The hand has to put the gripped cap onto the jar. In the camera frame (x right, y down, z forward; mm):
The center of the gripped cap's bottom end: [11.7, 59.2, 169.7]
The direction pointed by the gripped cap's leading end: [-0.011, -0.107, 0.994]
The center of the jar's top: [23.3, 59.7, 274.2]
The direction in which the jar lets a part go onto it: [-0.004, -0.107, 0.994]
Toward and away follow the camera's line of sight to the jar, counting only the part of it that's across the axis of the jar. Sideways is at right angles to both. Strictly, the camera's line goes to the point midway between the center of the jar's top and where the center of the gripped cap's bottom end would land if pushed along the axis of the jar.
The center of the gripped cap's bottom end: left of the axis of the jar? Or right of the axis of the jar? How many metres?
Left, 0.0092 m
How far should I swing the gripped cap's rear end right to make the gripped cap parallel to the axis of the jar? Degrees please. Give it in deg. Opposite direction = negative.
0
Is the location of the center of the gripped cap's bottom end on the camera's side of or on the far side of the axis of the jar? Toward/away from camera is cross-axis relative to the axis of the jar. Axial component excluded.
Camera's side
